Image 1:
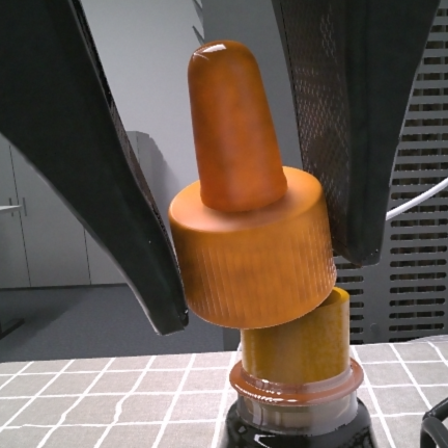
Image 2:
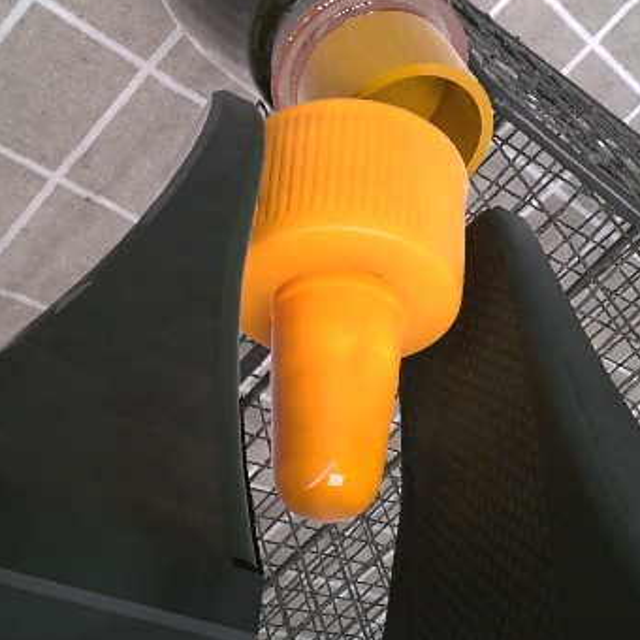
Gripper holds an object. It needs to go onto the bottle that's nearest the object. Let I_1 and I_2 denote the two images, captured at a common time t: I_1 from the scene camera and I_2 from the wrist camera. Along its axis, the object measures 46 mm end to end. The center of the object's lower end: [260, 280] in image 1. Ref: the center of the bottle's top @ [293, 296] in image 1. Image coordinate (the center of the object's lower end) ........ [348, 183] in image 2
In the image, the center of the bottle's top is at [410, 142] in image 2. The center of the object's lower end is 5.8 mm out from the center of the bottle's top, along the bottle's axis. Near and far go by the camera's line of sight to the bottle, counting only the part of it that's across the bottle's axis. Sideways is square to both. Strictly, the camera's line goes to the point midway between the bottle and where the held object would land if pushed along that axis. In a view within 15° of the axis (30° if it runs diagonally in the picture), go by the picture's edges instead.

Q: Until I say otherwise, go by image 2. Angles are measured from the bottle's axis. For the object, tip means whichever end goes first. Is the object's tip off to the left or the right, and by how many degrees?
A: The right, 21°

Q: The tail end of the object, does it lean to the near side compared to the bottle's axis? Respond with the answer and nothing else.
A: no

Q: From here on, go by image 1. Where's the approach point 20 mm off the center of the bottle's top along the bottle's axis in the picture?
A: [291, 207]

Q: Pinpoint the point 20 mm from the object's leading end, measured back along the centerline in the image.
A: [245, 193]

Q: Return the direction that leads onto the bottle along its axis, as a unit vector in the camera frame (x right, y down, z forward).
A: [0.03, 0.97, 0.22]

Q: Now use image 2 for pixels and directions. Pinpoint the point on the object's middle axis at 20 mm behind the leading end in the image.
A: [340, 306]

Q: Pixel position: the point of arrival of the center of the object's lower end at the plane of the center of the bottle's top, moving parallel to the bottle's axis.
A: [336, 159]

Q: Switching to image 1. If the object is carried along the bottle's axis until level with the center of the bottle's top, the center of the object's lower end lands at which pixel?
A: [261, 307]

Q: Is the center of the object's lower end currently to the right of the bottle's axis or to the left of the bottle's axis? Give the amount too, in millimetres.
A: 7.2 mm left

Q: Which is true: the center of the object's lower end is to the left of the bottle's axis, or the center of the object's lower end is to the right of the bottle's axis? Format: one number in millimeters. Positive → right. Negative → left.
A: -7.2

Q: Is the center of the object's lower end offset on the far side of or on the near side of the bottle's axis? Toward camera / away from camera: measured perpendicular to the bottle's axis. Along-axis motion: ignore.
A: near side
